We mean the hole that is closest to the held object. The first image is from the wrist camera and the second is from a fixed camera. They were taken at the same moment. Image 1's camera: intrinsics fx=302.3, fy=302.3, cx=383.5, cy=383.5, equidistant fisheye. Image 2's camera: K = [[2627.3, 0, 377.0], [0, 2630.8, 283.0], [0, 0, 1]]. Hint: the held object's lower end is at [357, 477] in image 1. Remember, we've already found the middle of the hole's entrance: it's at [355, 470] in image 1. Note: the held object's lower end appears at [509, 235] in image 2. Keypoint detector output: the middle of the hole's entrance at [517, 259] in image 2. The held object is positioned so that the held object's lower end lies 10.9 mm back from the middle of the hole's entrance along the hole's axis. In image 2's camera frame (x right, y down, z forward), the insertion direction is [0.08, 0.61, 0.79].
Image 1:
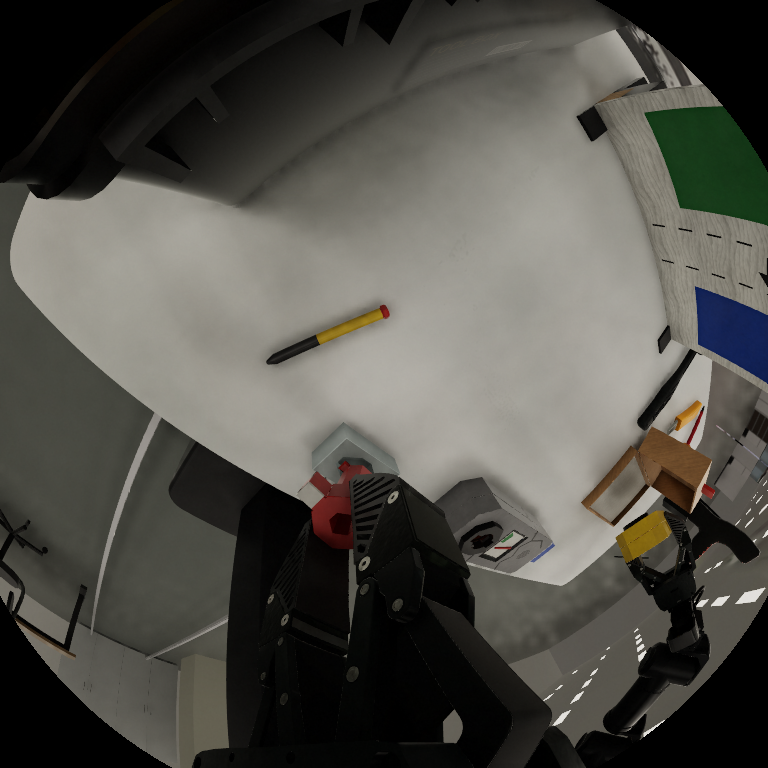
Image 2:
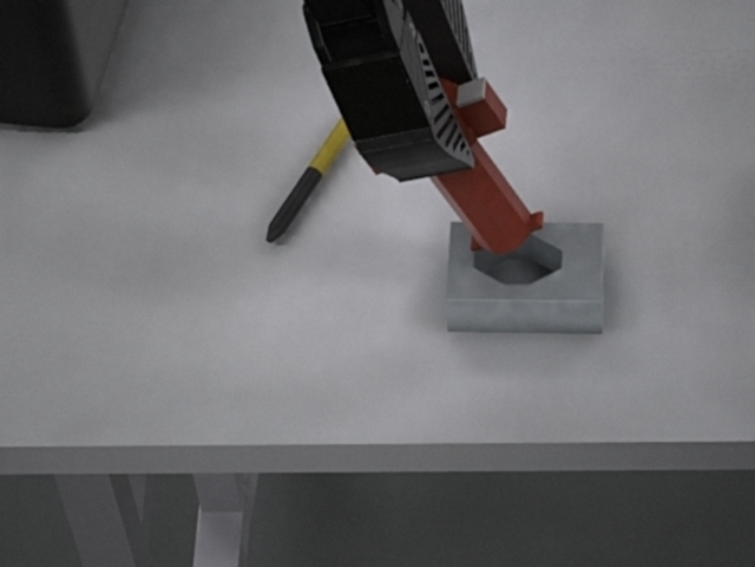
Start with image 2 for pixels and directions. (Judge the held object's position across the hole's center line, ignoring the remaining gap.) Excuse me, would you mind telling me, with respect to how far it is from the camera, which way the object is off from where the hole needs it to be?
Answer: Too far from the camera

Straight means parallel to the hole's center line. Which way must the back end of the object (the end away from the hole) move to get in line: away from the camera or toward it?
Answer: Toward it

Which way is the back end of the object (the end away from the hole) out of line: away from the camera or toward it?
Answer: Away from the camera

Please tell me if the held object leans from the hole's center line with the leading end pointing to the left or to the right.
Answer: Right
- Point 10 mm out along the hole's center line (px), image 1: [358, 480]
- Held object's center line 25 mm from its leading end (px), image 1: [353, 491]
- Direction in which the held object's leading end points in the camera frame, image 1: [0.03, -0.05, 1.00]
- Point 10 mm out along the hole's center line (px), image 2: [516, 241]
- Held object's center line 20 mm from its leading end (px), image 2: [482, 198]
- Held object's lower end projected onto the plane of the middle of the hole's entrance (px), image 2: [510, 253]
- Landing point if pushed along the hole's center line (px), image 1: [355, 467]
